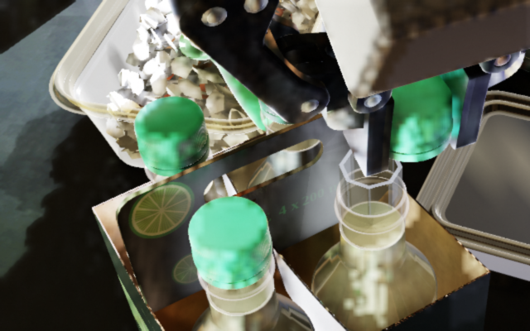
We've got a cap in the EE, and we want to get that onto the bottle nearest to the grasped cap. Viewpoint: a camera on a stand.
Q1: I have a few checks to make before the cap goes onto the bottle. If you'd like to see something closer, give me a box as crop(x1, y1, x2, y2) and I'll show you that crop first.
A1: crop(240, 20, 500, 280)
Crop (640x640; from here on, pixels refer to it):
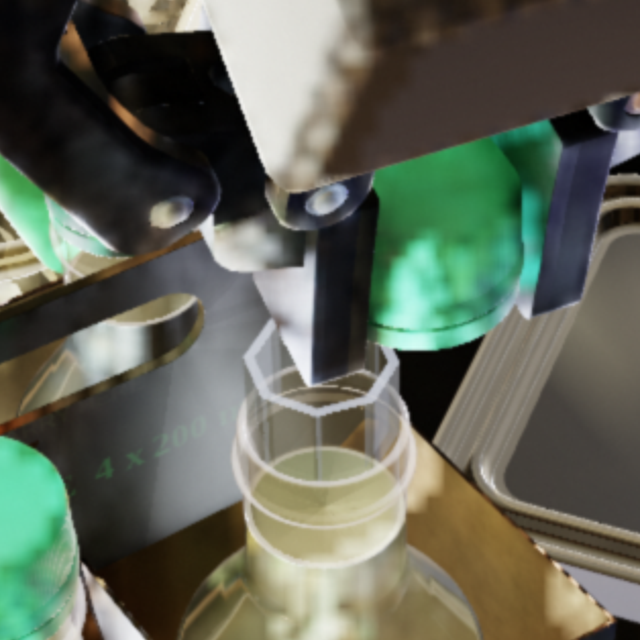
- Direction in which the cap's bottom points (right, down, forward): [0.13, 0.71, 0.69]

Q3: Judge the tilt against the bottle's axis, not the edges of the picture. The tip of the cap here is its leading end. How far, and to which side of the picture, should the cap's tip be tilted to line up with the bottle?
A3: 1.8° to the left

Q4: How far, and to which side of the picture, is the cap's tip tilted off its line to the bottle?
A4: 1.8° to the right
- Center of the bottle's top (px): [321, 359]
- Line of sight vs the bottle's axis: 44.3°
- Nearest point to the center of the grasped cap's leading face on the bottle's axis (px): [319, 285]
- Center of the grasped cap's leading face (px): [421, 283]
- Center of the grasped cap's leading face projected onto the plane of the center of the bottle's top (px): [419, 358]
